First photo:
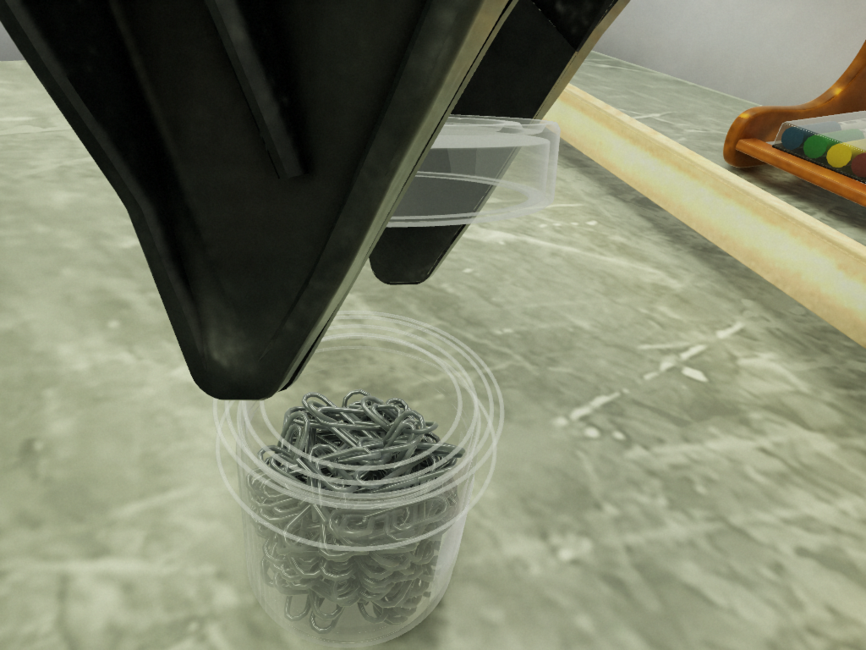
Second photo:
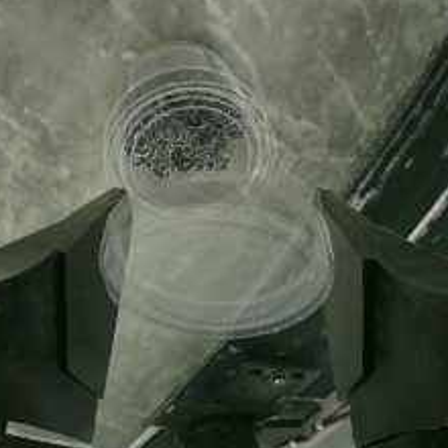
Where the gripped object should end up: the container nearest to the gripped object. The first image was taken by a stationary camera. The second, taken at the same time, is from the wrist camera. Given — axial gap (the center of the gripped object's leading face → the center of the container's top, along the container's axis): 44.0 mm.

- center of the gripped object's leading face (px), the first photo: (374, 193)
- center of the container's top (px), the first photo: (363, 390)
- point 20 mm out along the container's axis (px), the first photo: (368, 310)
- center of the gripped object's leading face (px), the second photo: (217, 249)
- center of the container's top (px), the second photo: (191, 162)
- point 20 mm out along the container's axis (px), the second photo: (200, 197)
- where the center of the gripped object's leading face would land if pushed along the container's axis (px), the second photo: (193, 162)
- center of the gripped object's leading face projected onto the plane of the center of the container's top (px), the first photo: (362, 391)
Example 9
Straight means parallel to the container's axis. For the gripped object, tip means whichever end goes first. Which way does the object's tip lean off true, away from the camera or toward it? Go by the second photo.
Toward
